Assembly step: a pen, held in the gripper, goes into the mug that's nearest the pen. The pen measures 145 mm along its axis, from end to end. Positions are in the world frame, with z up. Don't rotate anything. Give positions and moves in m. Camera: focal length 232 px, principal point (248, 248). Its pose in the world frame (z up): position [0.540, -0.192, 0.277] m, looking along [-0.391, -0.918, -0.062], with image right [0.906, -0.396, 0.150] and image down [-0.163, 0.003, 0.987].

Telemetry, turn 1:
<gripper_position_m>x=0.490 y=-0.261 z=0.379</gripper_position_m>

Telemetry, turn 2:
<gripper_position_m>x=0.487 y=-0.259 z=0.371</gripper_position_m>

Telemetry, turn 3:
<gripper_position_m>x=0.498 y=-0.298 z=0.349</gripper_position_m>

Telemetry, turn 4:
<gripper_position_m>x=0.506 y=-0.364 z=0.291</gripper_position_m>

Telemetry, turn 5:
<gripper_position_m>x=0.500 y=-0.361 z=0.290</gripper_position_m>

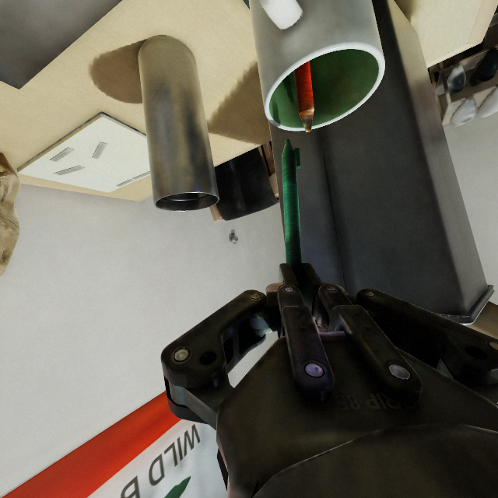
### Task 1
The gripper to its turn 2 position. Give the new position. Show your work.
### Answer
Now at x=0.500 y=-0.361 z=0.290
Move by x=-0.013 y=0.102 z=0.081
x: 0.500 - 0.013 = 0.487
y: -0.361 + 0.102 = -0.259
z: 0.290 + 0.081 = 0.371
=> x=0.487 y=-0.259 z=0.371
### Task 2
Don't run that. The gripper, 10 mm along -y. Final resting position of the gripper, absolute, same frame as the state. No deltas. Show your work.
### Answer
Now at x=0.500 y=-0.361 z=0.290
Move by x=0.000 y=-0.010 z=0.000
x: 0.500 + 0.000 = 0.500
y: -0.361 - 0.010 = -0.371
z: 0.290 + 0.000 = 0.290
=> x=0.500 y=-0.371 z=0.290
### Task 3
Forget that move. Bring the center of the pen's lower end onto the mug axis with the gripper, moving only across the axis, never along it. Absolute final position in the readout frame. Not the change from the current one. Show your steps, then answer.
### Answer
Now at x=0.500 y=-0.361 z=0.290
Move by x=0.031 y=0.015 z=0.000
x: 0.500 + 0.031 = 0.531
y: -0.361 + 0.015 = -0.346
z: 0.290 + 0.000 = 0.290
=> x=0.531 y=-0.346 z=0.290
